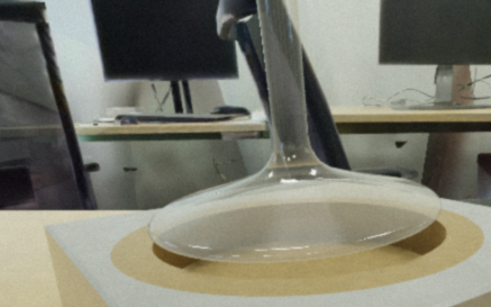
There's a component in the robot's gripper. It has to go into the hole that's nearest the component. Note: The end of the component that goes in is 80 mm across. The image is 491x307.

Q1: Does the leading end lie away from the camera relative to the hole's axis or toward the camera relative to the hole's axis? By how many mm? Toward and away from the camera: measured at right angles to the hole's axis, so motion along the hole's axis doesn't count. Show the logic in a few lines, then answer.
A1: Leading end at [298, 211], hole at [302, 230]
Gap along the axis ≈ 5.4 mm
Pushed straight in, it lands at [299, 229]
Its miss has a component of 0.9 px away from the camera
Scale that way ≈ 0.86 px/mm
Offset = 0.9 / 0.86 = 1.0 mm
Answer: 1.0 mm away
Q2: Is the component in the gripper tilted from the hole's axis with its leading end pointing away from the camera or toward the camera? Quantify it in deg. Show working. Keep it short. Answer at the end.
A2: If it were straight, the component would be seen about 78° from end-on
It's seen about 75° from end-on
Its top leans 78 - 75 = 3° toward the camera, so its leading end points away from the camera
Answer: 3° away
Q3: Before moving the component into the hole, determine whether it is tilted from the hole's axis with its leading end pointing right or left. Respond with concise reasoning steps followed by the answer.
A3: Leading end at [298, 211]
50 mm back along its center line: [278, 13]
If it were straight, that would be at [286, 14]
The difference has a component of 7.9 px left
At about 4.07 px/mm, that's 7.9 / 4.07 = 1.9 mm
Its top leans asin(1.9 / 50) = 2° that way, so its leading end points right
Answer: Right
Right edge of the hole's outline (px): [440, 223]
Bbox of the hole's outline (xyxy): [152, 202, 446, 279]
